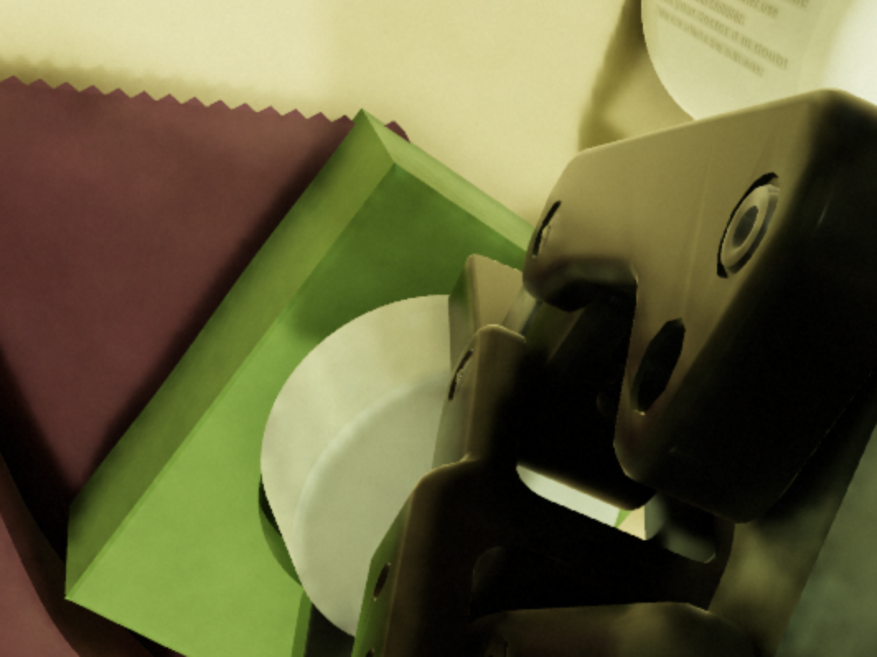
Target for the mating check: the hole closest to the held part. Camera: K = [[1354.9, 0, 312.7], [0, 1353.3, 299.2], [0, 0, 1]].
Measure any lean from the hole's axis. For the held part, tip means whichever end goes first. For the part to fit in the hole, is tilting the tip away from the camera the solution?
Yes
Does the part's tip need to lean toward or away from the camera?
It needs to lean away from the camera.
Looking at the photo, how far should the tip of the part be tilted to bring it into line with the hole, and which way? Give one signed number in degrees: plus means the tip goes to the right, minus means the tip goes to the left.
5°
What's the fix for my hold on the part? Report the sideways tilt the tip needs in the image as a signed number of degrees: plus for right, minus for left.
5°
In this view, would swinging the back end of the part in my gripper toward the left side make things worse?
No
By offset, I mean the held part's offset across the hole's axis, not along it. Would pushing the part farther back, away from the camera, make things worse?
No
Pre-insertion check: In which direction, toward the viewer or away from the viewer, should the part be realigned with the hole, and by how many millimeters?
Away from the viewer, 23.3 mm
